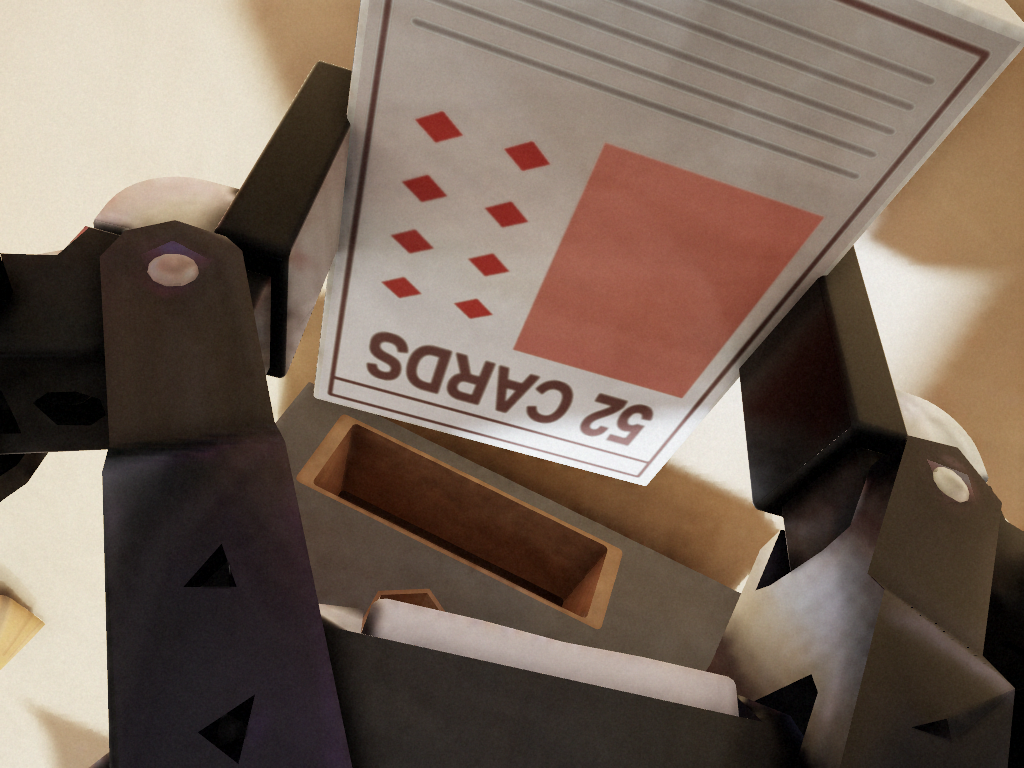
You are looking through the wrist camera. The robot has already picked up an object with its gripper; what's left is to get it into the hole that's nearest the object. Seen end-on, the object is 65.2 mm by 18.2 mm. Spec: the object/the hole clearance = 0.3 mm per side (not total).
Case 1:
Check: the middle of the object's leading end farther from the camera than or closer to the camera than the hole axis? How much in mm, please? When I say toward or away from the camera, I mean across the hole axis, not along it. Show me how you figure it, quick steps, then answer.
Leading end at (491, 407), hole at (465, 516)
Gap along the axis ≈ 32.1 mm
Pushed straight in, it lands at (456, 489)
Its miss has a component of 20.7 px farther from the camera
Scale that way ≈ 3.83 px/mm
Offset = 20.7 / 3.83 = 5.4 mm
Answer: Farther, 5.4 mm
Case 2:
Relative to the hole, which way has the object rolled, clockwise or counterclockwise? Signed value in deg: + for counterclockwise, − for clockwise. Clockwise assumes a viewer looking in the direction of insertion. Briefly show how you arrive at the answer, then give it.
Across its leading end, its midline runs from (326, 362) to (646, 450)
Matched to the hole, that would run from (342, 333) to (641, 482)
So it's rolled about 14° counterclockwise
Answer: 14
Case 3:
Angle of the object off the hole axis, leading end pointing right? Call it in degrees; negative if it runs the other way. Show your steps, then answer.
Leading end at (491, 407)
50 mm back along its center line: (583, 204)
If it were straight, that would be at (579, 201)
The difference has a component of 4.7 px right
At about 7.04 px/mm, that's 4.7 / 7.04 = 0.7 mm
Its back end leans asin(0.7 / 50) = 1° that way, so its leading end points left
Answer: -1
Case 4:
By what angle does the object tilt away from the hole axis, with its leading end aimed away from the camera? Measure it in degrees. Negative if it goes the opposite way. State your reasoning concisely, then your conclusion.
Leading end at (491, 407)
50 mm back along its center line: (583, 204)
If it were straight, that would be at (579, 201)
The difference has a component of 1.4 px closer to the camera
At about 3.93 px/mm, that's 1.4 / 3.93 = 0.4 mm
Its back end leans asin(0.4 / 50) = 0° that way
Answer: 0
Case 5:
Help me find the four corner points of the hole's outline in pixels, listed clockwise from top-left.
(354, 422), (608, 547), (586, 619), (311, 483)
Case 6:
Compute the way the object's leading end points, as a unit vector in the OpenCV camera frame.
[-0.28, 0.60, 0.75]
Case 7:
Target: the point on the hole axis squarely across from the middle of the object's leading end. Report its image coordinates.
(502, 436)
